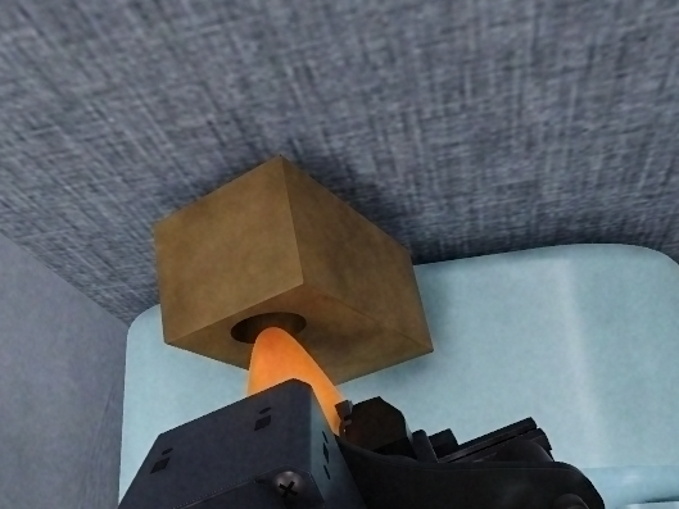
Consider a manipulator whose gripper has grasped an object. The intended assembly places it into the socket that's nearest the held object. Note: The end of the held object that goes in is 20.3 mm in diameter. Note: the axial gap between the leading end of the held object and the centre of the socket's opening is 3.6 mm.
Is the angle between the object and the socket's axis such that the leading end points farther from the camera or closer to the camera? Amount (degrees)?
1° farther
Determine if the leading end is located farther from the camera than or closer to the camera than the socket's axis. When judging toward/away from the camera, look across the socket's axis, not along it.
closer
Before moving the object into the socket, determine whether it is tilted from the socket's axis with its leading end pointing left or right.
left
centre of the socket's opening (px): x=268, y=328
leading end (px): x=268, y=328
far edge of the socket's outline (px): x=270, y=342
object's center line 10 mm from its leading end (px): x=278, y=362
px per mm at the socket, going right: 3.6
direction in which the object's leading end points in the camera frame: [-0.26, -0.88, 0.40]
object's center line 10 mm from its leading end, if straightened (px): x=274, y=363
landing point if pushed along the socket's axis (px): x=266, y=316
